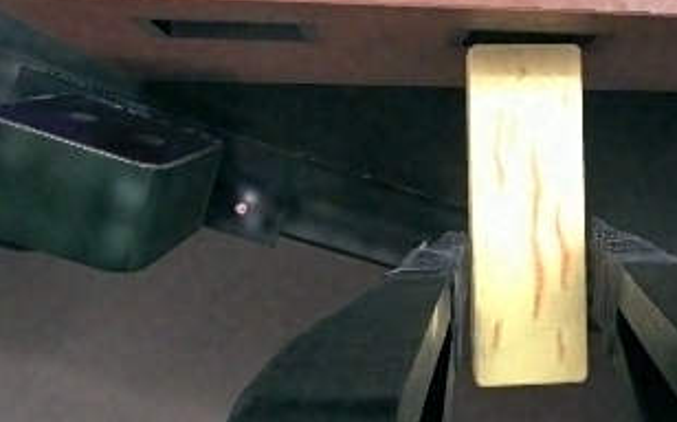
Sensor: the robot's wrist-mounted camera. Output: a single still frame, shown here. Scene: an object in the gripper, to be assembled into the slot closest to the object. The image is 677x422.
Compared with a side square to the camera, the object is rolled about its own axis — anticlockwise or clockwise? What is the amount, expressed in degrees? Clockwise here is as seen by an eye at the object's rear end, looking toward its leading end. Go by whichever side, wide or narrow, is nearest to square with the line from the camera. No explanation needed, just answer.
Clockwise, 9°
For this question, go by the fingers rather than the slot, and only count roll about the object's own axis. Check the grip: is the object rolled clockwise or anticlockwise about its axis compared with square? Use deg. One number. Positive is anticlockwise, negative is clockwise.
-6
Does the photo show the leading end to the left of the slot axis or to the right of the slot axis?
Left
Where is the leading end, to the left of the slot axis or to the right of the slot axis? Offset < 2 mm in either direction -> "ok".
ok
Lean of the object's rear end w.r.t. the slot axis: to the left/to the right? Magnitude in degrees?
0°
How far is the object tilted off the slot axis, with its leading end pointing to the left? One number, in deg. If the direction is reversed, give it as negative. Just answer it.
0
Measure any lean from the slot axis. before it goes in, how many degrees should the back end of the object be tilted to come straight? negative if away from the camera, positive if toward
+5°
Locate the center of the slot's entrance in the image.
[528, 40]
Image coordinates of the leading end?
[522, 46]
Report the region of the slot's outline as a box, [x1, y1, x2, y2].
[461, 30, 600, 49]
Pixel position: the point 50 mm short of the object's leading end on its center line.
[526, 265]
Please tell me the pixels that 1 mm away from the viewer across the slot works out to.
1.1
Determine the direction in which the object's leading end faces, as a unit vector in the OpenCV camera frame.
[-0.02, -1.00, 0.01]
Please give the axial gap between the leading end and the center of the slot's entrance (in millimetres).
1.3 mm
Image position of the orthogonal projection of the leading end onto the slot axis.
[528, 46]
